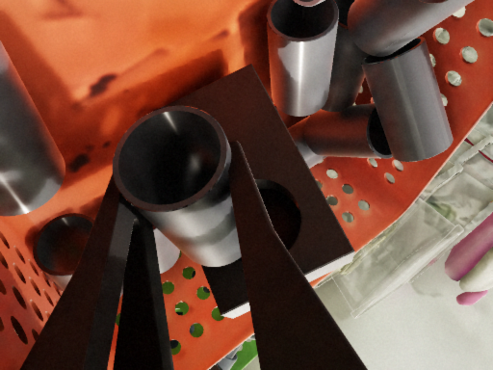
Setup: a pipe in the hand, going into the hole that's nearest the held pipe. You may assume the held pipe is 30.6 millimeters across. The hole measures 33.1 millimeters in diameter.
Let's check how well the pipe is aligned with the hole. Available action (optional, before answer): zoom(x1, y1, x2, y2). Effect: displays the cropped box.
zoom(100, 90, 380, 370)
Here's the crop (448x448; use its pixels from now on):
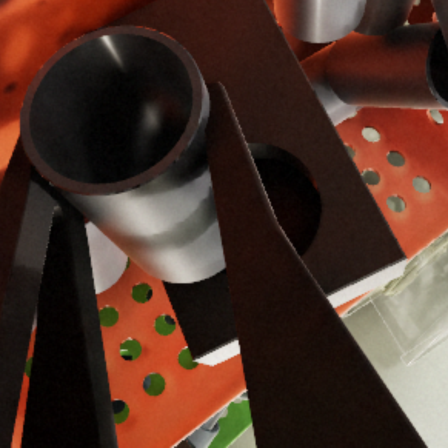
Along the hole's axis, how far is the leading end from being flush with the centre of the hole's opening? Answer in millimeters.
5.9 mm
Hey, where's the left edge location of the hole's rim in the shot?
(182, 211)
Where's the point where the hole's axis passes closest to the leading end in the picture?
(247, 202)
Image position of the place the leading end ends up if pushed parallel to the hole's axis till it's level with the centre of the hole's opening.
(192, 223)
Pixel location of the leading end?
(186, 217)
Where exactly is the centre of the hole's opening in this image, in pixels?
(250, 208)
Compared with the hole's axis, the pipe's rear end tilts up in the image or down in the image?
Up
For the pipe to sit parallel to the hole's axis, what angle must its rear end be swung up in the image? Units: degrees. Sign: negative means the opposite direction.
-5
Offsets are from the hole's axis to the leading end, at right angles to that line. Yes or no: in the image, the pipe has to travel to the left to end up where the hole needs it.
No
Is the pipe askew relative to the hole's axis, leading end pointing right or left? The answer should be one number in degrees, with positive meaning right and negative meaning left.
-1
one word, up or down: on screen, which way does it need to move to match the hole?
up
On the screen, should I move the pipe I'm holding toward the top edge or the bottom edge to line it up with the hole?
top
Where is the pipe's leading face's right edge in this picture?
(251, 215)
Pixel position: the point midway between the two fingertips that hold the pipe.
(130, 115)
